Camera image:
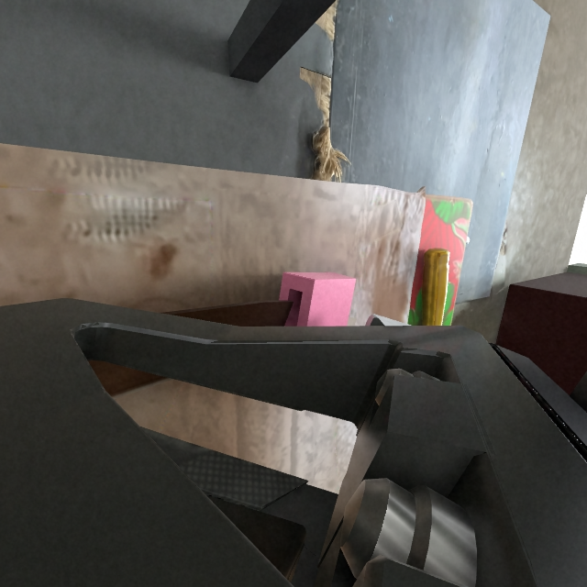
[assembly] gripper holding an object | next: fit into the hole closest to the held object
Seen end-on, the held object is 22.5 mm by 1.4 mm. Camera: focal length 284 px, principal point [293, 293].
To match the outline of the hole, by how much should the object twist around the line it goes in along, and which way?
Anticlockwise, 13°.

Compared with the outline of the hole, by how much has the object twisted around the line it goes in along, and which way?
Clockwise, 13°.

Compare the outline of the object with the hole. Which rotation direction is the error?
Clockwise

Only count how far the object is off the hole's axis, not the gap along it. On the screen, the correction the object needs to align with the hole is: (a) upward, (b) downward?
(b) downward

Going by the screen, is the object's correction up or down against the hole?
The correction is down on the screen.

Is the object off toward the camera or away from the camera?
away from the camera

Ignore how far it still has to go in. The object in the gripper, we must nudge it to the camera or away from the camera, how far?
To the camera, 2 mm.

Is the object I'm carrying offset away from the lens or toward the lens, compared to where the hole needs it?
It's offset away from the lens.
